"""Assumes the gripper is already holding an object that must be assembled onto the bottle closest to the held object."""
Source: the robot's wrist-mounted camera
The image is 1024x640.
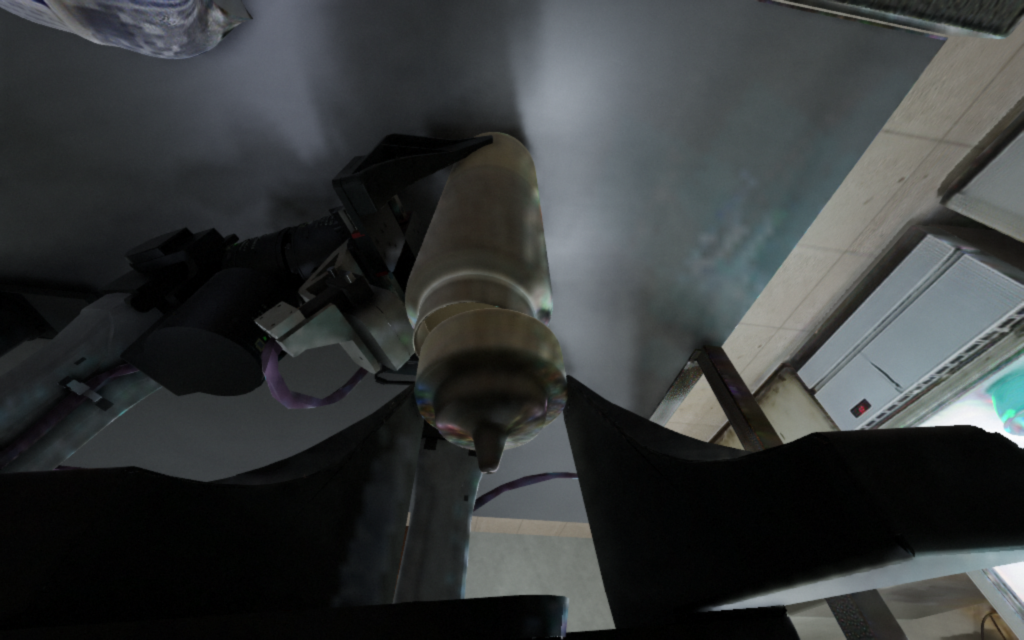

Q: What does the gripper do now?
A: Swing the object's back end 3.2° left, pivoting on its leading end. Move the object 8 mm left and 2 mm closer to the camera. Then push it straight on.
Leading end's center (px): (491, 361)
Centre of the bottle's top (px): (474, 349)
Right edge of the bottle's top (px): (536, 354)
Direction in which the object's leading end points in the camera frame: [-0.05, -0.66, 0.75]
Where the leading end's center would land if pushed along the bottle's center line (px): (492, 353)
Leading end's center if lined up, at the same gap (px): (473, 357)
